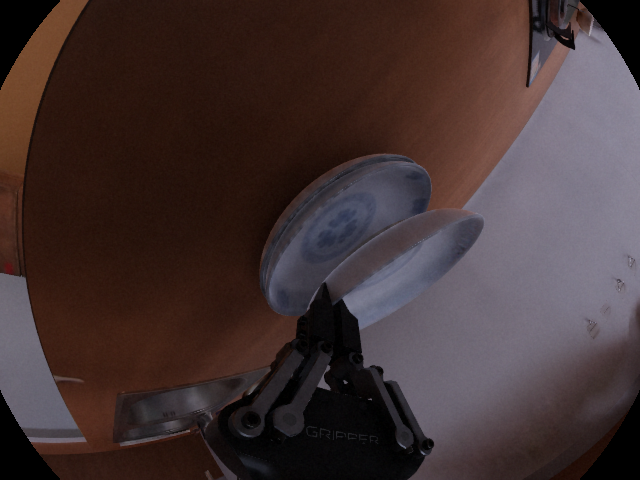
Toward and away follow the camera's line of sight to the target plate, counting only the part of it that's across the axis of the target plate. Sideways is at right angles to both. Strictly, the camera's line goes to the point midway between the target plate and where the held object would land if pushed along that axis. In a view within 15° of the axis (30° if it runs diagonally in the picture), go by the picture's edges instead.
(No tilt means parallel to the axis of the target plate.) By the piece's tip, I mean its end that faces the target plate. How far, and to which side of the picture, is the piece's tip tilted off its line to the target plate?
8° to the right
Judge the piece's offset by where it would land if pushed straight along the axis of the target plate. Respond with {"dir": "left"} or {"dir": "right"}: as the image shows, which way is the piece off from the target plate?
{"dir": "right"}
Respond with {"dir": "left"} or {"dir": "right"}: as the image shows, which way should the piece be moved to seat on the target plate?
{"dir": "left"}
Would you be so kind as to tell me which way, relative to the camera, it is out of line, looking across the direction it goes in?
Away from the camera
